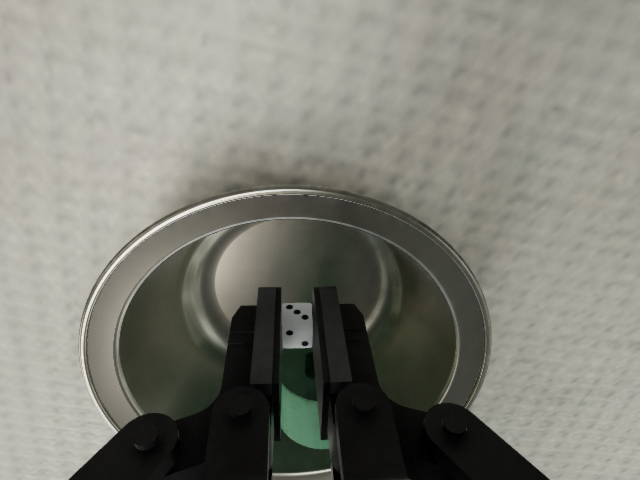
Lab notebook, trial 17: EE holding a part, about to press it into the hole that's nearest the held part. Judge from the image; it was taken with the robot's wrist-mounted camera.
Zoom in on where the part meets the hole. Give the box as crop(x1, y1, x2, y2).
crop(220, 260, 400, 440)
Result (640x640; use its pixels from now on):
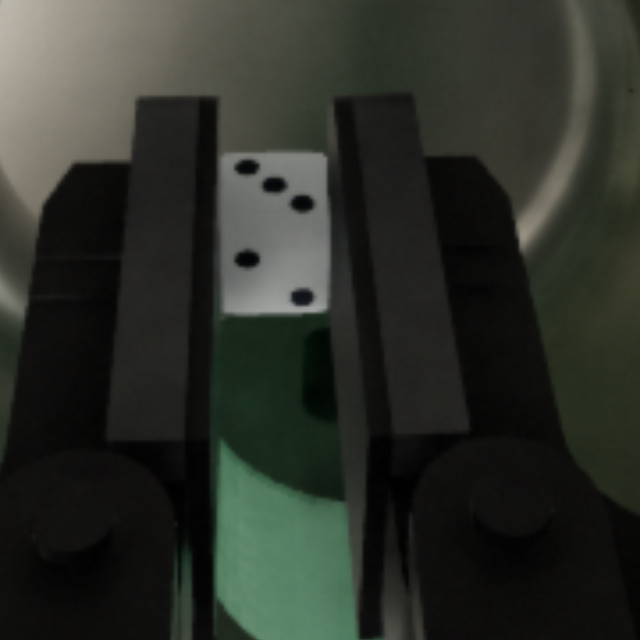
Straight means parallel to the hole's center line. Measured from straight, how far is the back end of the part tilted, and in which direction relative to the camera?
4.5°, toward the camera
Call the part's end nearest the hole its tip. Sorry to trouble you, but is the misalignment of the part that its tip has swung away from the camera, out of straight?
Yes
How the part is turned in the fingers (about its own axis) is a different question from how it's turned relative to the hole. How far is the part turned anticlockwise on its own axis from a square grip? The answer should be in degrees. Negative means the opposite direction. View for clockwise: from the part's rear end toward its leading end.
-0.5
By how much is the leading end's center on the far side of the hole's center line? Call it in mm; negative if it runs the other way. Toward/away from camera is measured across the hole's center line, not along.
-2.8
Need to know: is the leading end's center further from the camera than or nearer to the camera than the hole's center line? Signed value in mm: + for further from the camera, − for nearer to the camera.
-2.8
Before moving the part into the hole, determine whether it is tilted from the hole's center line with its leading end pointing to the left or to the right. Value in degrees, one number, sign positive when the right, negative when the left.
-0.4
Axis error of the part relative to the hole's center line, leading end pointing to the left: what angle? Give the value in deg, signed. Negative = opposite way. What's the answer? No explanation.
0.4
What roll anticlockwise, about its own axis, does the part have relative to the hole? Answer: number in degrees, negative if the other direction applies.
0.3
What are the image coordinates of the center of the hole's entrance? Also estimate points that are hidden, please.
[366, 372]
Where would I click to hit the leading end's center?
[273, 277]
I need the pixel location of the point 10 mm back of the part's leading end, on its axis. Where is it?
[274, 195]
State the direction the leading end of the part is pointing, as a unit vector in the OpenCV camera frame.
[-0.03, 0.83, 0.55]
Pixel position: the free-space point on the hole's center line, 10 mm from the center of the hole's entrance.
[369, 292]
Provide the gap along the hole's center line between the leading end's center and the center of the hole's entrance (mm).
14.1
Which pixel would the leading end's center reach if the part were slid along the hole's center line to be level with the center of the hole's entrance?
[274, 392]
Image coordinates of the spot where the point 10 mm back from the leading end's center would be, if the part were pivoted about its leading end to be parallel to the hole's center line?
[273, 189]
